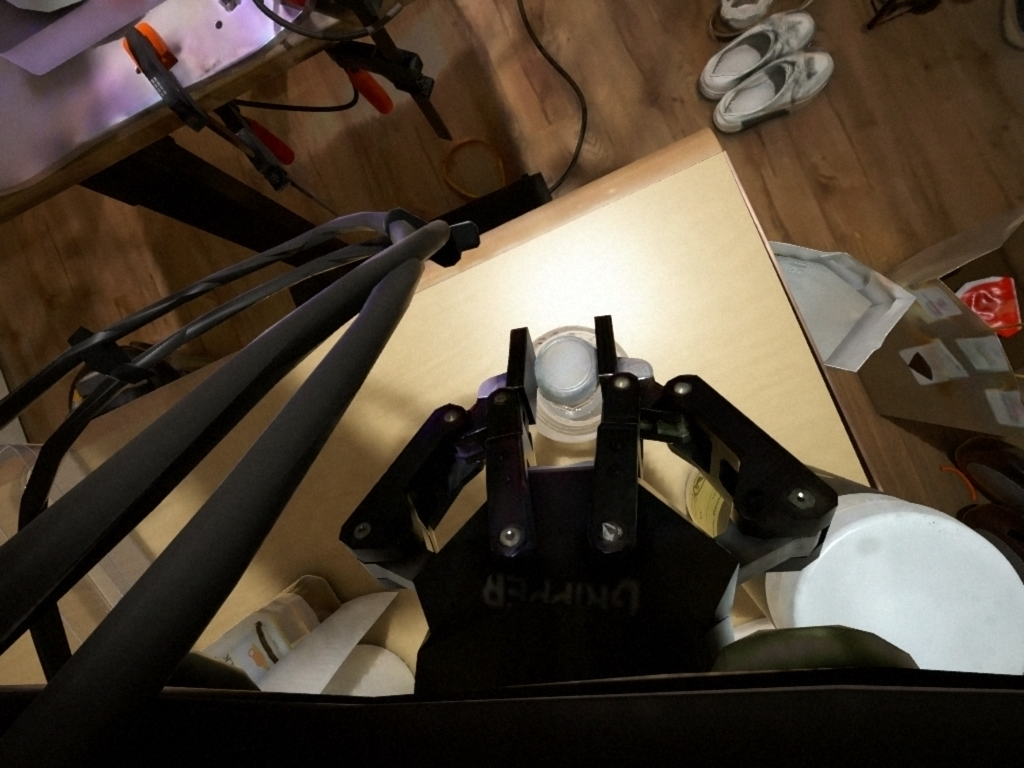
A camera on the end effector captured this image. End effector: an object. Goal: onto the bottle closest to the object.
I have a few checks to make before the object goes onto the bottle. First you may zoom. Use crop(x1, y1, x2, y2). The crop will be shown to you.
crop(520, 300, 650, 430)
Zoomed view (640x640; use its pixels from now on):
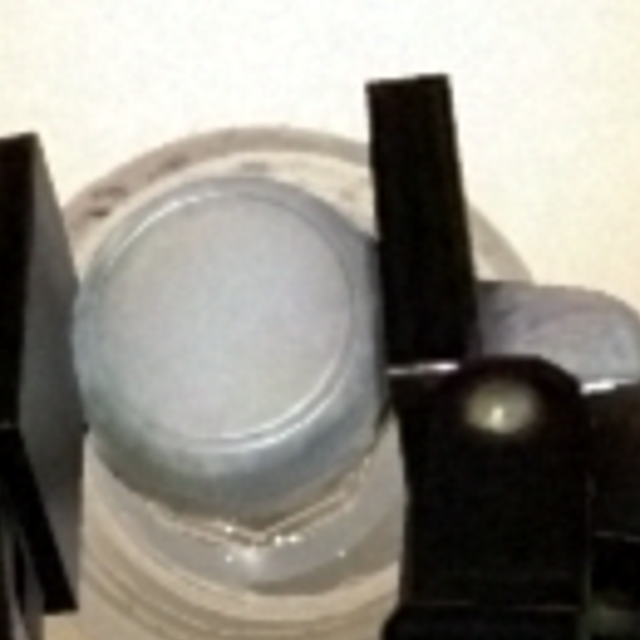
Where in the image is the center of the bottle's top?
(246, 417)
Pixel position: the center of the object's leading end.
(239, 356)
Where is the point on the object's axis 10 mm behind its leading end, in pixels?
(224, 323)
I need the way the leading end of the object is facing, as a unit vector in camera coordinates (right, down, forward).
[0.23, 0.25, 0.94]
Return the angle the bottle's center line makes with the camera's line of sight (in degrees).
2°
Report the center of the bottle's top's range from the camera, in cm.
22.1 cm
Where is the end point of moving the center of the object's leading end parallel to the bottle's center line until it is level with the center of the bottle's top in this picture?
(241, 356)
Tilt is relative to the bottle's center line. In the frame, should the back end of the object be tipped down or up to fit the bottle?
down
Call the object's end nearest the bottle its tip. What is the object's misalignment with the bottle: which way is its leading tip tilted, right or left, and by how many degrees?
Right, 5 degrees
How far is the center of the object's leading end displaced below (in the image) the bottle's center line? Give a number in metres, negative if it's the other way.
-0.0055
